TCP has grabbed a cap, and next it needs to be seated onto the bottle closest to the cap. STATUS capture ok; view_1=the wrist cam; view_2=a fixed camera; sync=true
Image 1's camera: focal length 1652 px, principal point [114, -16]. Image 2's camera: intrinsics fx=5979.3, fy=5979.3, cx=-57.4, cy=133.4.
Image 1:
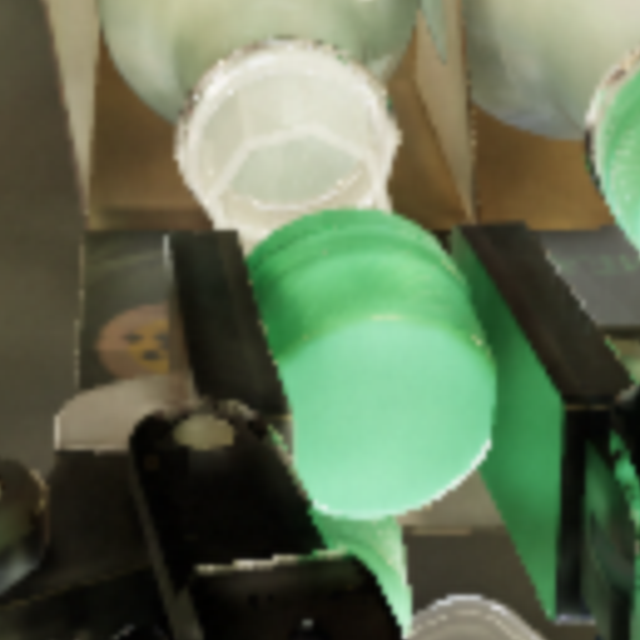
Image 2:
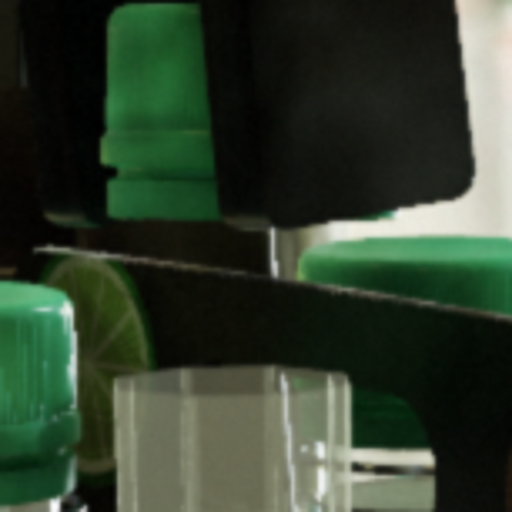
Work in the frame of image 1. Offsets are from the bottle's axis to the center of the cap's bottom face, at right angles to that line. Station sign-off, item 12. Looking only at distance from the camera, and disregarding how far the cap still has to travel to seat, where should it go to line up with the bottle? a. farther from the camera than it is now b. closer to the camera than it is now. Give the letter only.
b

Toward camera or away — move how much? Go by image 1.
5.2 mm toward the camera.

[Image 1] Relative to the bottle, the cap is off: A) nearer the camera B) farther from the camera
B

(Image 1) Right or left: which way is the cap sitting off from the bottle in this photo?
right

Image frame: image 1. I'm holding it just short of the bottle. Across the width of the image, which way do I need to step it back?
To the left.

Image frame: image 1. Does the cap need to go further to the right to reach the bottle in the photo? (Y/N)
N

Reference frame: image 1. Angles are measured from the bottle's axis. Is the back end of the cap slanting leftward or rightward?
It slants rightward.

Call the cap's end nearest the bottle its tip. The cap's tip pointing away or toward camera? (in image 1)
toward
